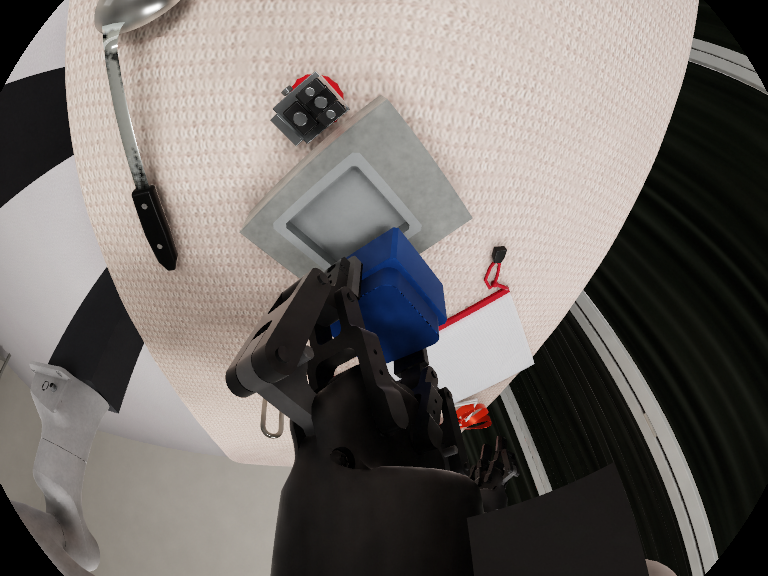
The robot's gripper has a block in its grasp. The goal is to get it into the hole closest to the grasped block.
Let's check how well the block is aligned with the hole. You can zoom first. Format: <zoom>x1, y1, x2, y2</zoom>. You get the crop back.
<zoom>230, 130, 530, 430</zoom>
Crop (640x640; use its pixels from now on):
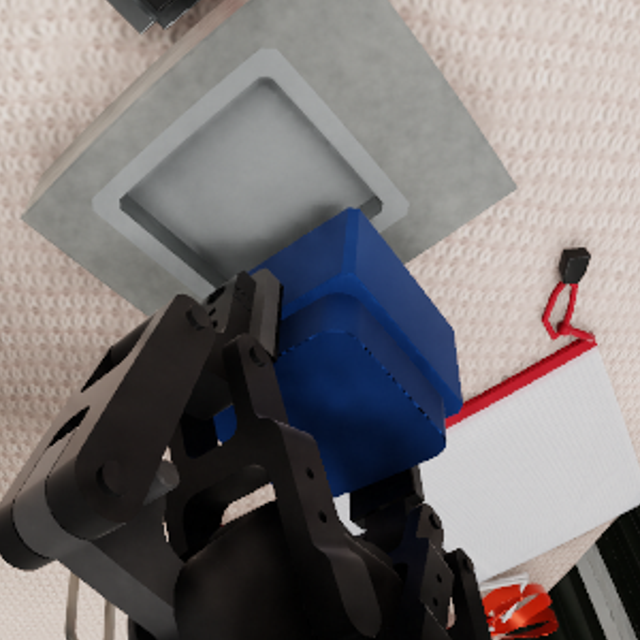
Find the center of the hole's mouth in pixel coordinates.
(252, 204)
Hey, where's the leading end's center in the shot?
(332, 314)
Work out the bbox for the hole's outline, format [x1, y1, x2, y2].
[114, 71, 387, 311]
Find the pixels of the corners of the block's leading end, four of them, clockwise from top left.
(207, 297), (355, 201), (457, 332), (315, 403)
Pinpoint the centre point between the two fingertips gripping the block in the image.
(317, 368)
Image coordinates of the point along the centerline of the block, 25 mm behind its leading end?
(327, 364)
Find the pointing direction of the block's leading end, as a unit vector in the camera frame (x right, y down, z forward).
[0.08, -0.62, 0.78]
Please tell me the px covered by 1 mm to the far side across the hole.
2.7
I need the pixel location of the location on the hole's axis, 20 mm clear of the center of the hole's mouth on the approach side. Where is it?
(255, 238)
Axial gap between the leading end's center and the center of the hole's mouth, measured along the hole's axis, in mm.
16.6 mm
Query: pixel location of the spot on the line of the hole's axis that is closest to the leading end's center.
(254, 231)
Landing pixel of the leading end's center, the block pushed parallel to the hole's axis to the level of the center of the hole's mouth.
(326, 284)
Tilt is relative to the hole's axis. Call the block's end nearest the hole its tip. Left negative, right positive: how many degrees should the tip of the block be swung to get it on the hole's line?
-11.8°
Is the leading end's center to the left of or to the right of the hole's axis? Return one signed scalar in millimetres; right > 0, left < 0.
19.8
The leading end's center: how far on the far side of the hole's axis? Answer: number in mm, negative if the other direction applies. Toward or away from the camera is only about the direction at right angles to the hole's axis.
37.0
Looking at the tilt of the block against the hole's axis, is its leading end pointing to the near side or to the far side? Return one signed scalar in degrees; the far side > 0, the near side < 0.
4.7
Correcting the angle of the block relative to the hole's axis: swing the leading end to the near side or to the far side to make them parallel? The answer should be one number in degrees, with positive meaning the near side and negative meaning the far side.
4.7
